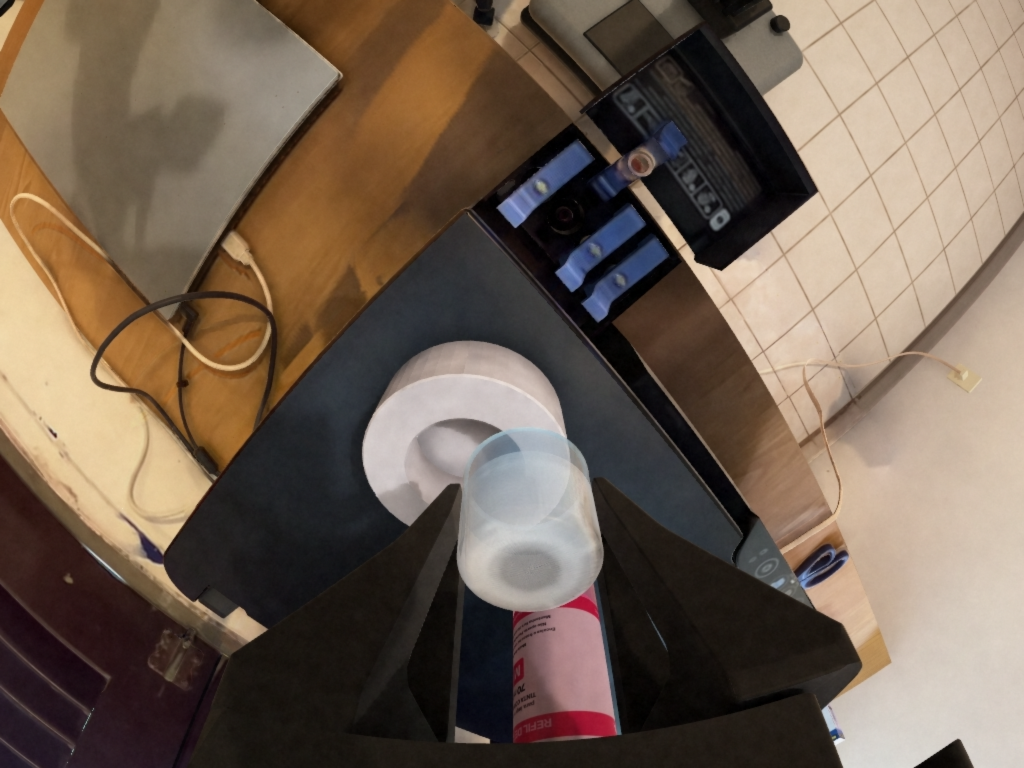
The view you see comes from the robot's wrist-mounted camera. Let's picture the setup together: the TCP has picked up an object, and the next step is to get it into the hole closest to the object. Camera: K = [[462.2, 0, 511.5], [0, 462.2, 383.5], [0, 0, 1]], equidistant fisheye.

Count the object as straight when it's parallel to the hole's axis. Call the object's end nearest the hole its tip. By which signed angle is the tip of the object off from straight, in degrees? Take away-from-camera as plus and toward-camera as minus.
+4°

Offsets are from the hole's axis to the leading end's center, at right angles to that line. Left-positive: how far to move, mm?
18 mm

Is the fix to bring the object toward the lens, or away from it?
Away from the lens, 8 mm.

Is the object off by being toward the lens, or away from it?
Toward the lens, 8 mm.

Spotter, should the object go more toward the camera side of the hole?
No
